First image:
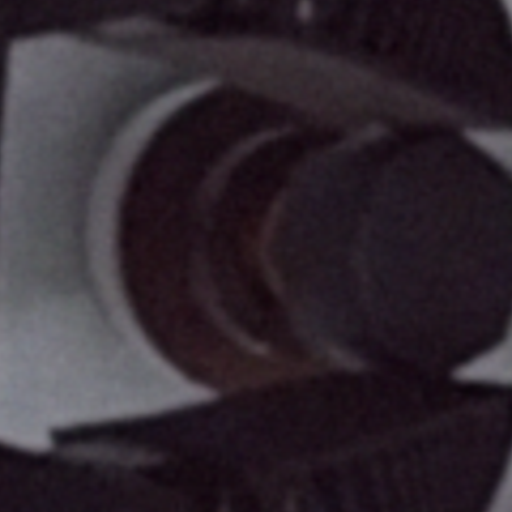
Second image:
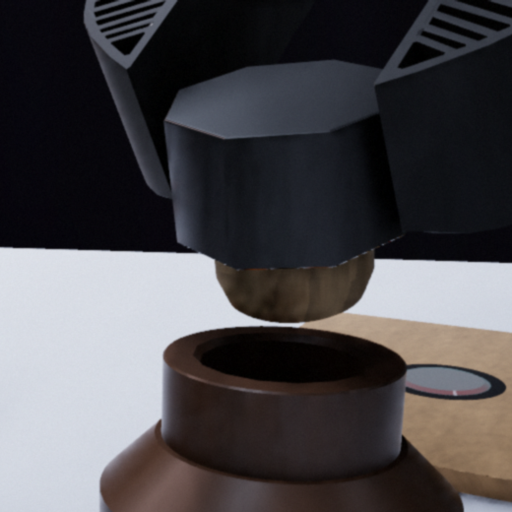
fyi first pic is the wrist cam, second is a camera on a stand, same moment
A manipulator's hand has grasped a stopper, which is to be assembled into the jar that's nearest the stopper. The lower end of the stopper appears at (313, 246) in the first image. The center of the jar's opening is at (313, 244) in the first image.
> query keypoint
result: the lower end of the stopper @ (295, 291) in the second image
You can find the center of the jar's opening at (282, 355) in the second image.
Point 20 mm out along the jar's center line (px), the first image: (366, 250)
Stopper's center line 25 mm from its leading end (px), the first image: (428, 252)
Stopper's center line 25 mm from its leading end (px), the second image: (285, 124)
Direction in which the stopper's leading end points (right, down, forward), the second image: [0.15, 0.87, 0.46]
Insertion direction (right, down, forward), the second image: [0.00, 0.97, 0.24]
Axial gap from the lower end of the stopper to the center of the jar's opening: 8.7 mm
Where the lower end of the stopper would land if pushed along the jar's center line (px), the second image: (292, 350)
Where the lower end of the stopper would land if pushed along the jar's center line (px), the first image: (292, 244)
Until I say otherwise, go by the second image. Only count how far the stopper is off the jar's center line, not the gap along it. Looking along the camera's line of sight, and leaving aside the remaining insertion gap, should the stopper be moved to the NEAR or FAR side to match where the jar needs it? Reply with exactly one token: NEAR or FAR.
NEAR
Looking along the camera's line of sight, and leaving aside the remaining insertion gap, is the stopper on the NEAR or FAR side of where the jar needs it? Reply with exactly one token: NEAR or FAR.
FAR
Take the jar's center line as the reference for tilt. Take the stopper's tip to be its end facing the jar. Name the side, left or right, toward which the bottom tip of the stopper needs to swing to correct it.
left
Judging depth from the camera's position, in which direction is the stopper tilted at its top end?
Toward the camera's position
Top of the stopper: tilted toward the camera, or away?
Toward
